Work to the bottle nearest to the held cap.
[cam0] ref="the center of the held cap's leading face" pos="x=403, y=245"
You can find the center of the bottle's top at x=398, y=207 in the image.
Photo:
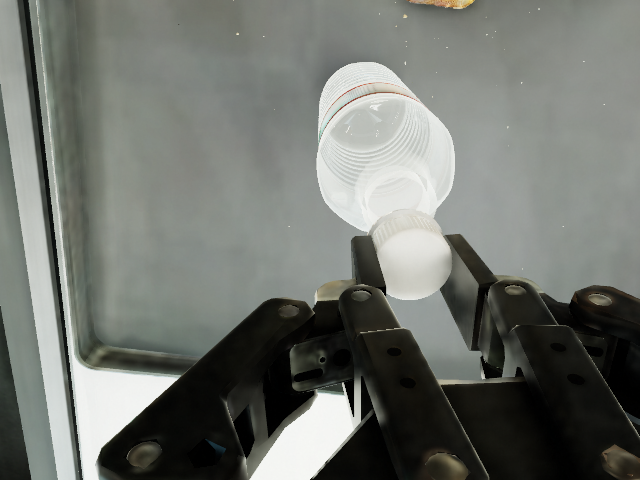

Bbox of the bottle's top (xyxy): [366, 177, 430, 235]
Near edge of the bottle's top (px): x=389, y=178
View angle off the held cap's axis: 27°
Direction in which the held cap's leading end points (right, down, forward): [-0.04, -0.40, 0.91]
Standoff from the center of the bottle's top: 9.3 mm
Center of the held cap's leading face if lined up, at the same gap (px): x=401, y=217
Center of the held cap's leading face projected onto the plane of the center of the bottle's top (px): x=400, y=233

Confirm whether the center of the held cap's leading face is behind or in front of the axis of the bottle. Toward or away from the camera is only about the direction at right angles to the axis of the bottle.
Behind

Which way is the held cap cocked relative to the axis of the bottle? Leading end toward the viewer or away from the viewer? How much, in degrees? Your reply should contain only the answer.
1° away

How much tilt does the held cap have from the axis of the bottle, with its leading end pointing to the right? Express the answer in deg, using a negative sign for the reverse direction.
-4
